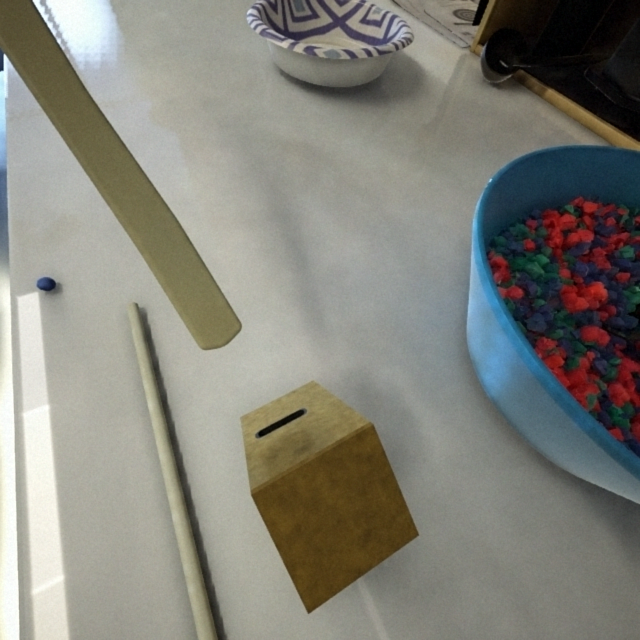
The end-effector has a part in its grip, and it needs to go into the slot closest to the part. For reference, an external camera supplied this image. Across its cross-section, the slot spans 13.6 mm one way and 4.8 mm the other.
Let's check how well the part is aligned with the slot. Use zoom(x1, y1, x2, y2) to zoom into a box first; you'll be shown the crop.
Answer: zoom(30, 190, 410, 570)
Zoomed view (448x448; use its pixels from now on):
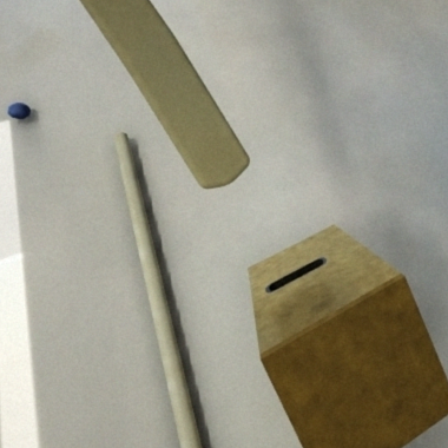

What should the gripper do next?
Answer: Tilt the part's back end 5° to the right and 9° away from the viewer, pivoting on its leading end. Roll it 8° clockwise, as seen from its back end. Shift the part 4.5 mm to the right. Then slide it straight in.
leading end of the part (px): (231, 182)
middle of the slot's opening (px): (296, 274)
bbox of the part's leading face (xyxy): [210, 170, 252, 194]
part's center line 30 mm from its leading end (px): (156, 52)
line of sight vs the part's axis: 77°
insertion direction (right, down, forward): [0.38, 0.92, 0.12]
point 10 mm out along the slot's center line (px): (279, 235)
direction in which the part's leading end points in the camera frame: [0.41, 0.87, 0.30]
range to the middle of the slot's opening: 9.1 cm

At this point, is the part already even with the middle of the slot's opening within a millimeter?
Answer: no
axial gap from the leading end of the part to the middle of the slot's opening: 25.4 mm
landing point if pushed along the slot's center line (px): (278, 284)
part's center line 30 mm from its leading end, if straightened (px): (171, 52)
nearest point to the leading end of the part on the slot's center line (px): (251, 173)
